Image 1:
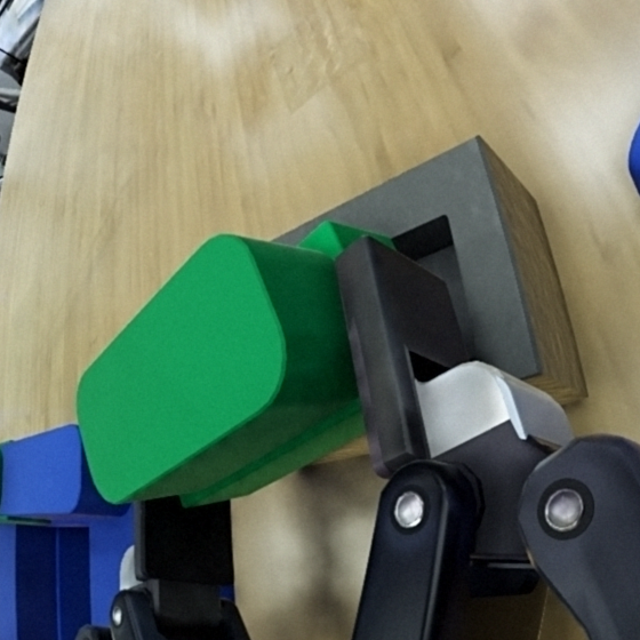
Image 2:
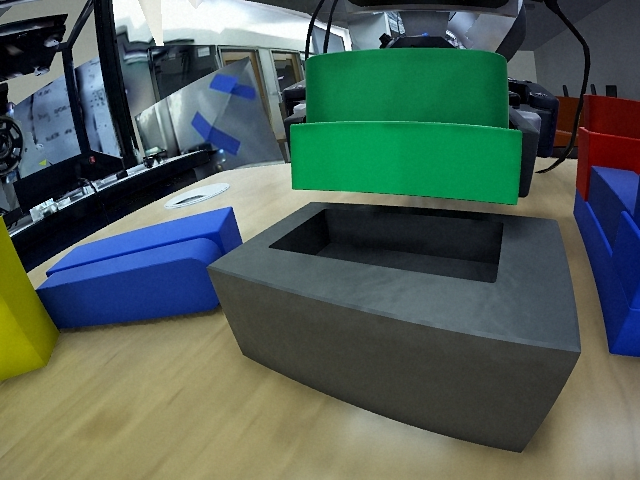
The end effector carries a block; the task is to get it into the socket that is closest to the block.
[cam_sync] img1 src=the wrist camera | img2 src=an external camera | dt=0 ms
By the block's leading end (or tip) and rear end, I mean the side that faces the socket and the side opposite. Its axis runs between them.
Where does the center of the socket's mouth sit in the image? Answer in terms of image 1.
[338, 327]
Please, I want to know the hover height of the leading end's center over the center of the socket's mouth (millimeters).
9.9
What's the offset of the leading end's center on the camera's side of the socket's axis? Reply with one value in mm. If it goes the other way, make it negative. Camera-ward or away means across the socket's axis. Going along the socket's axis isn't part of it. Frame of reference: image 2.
-12.3
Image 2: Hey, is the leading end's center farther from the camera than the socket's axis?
Yes
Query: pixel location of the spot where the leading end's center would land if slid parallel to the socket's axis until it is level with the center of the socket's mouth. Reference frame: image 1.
[338, 387]
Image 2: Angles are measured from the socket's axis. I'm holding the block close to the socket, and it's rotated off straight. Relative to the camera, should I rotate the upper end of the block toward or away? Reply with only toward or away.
toward
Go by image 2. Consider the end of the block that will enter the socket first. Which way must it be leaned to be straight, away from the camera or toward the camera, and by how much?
Away from the camera, 9°
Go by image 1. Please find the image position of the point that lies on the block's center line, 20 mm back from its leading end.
[240, 384]
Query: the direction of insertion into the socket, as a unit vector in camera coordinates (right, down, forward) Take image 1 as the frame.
[0.67, 0.29, 0.69]
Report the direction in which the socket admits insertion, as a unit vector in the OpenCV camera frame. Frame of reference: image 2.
[0.17, 0.89, 0.41]
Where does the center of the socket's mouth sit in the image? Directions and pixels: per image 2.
[386, 235]
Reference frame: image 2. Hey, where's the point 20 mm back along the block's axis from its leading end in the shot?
[406, 122]
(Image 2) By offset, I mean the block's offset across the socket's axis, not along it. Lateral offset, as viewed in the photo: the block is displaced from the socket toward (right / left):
Right
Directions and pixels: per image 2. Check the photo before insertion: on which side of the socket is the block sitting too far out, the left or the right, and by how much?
The right, 6.8 mm
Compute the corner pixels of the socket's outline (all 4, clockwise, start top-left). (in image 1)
[239, 306], [447, 213], [477, 355], [244, 423]
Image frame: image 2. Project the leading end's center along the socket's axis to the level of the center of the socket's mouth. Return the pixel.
[408, 217]
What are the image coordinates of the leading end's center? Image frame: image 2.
[405, 187]
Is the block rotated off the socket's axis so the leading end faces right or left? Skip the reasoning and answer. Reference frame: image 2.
Left
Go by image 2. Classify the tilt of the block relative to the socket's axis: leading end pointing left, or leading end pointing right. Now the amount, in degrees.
7° left
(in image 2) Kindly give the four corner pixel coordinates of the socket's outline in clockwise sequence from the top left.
[266, 247], [324, 208], [503, 222], [495, 283]
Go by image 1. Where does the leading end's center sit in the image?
[310, 380]
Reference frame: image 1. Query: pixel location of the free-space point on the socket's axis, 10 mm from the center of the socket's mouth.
[310, 317]
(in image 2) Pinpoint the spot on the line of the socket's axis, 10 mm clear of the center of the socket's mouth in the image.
[383, 201]
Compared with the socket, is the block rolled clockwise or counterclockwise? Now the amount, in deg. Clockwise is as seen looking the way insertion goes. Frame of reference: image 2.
13° counterclockwise
